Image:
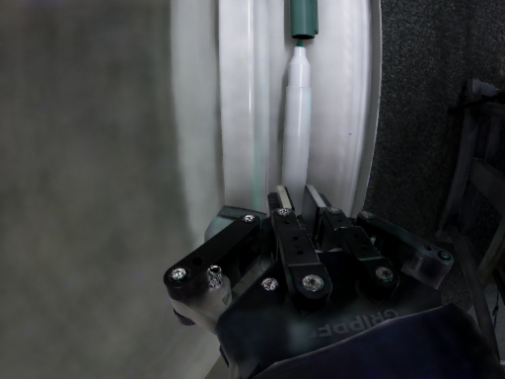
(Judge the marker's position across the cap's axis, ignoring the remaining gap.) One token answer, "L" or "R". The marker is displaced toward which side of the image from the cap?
L
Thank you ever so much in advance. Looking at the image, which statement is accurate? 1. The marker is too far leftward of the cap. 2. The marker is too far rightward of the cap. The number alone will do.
1
